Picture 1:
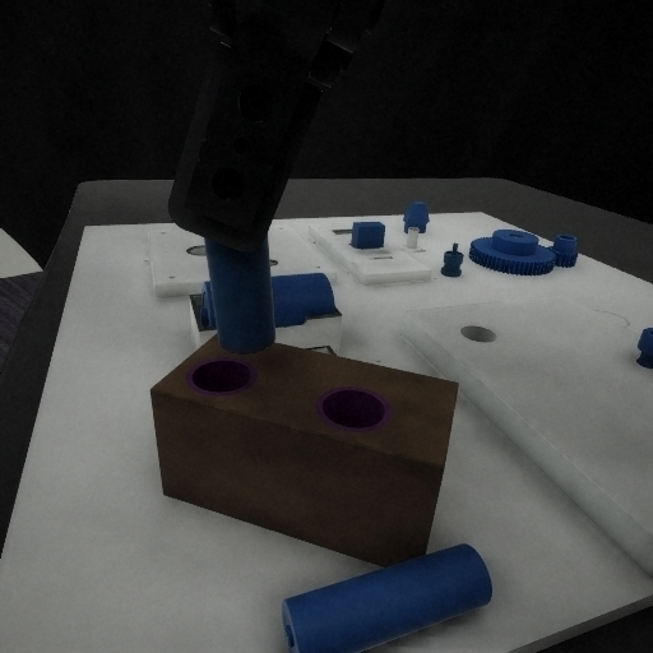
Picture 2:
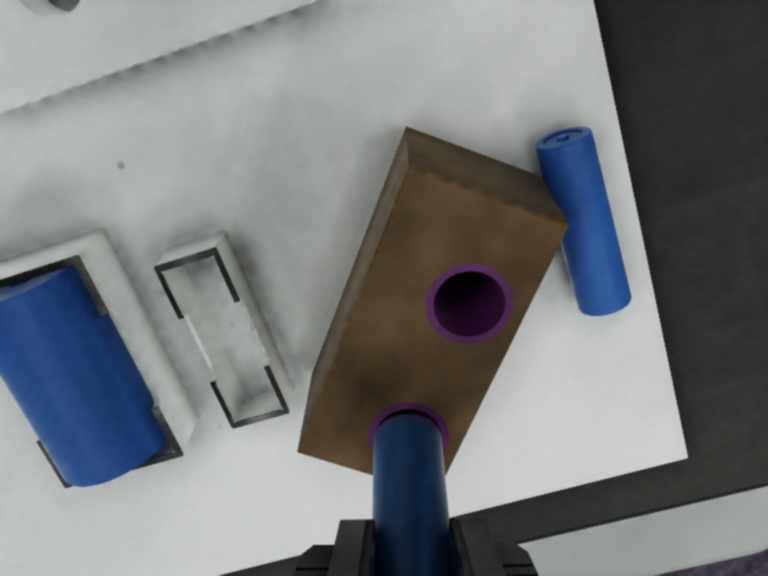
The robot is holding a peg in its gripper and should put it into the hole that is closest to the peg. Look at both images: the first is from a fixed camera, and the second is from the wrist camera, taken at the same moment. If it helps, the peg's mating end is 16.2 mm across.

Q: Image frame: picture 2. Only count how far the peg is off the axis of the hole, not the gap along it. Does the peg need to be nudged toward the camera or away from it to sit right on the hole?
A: Away from it

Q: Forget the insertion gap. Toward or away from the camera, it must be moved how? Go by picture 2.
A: Away from the camera

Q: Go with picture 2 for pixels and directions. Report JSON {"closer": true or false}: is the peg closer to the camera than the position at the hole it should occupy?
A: {"closer": true}

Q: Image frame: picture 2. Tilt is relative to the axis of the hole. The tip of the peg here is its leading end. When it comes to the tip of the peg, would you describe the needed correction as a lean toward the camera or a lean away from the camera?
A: Away

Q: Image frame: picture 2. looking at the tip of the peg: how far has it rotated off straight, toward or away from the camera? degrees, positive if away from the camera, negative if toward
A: -4°
